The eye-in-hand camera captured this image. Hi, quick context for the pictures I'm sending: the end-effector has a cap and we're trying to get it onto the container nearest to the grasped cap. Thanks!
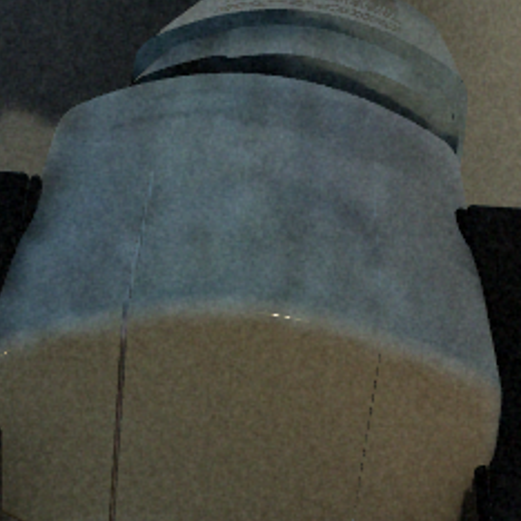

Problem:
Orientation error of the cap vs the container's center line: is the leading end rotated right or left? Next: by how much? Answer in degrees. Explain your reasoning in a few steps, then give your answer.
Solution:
Leading end at x=253, y=196
30 mm back along its center line: x=247, y=350
If it were straight, that would be at x=230, y=266
The difference has a component of 15.7 px right
At about 10.72 px/mm, that's 15.7 / 10.72 = 1.5 mm
Its rear end leans asin(1.5 / 30) = 3° that way, so its leading end points left
Answer: Left, 3 degrees
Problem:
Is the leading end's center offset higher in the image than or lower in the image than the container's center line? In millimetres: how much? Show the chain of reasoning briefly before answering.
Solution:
Leading end at x=253, y=196, container at x=284, y=163
Gap along the axis ≈ 6.7 mm
Pushed straight on, it lands at x=257, y=184
Its miss has a component of 21.7 px toward the bottom of the picture
Scale that way ≈ 8.46 px/mm
Offset = 21.7 / 8.46 = 2.6 mm
Answer: Lower, 2.6 mm
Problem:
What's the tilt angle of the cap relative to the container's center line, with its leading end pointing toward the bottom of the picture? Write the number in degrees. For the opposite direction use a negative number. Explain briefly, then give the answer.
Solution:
Leading end at x=253, y=196
30 mm back along its center line: x=247, y=350
If it were straight, that would be at x=230, y=266
The difference has a component of 87.2 px toward the bottom of the picture
At about 10.35 px/mm, that's 87.2 / 10.35 = 8.4 mm
Its rear end leans asin(8.4 / 30) = 16° that way, so its leading end points toward the top of the picture
Answer: -16
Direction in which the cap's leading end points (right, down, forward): [0.01, -0.45, 0.89]
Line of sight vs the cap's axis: 29 degrees
